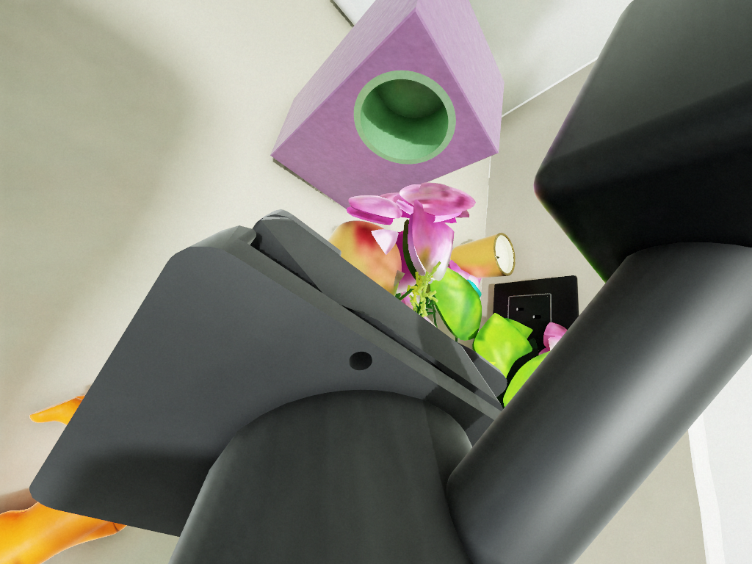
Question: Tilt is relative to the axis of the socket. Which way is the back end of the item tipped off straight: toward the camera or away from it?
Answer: The back end is tipped toward the camera.

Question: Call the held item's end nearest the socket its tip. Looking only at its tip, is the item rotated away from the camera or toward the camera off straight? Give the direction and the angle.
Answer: Away from the camera, 14°

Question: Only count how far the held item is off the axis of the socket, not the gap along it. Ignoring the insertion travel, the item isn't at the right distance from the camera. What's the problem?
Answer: It's too far from the camera.

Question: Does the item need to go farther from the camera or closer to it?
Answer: Closer to the camera, by 30.7 mm.

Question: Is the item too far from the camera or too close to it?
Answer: Too far from the camera, by 30.7 mm.

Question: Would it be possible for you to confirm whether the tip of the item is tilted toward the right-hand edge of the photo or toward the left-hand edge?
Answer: It is tilted toward the right-hand edge.

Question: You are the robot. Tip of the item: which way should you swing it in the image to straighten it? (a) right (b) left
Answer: b

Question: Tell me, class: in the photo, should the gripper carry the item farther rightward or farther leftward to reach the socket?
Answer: It should carry it farther rightward.

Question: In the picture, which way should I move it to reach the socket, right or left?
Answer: right
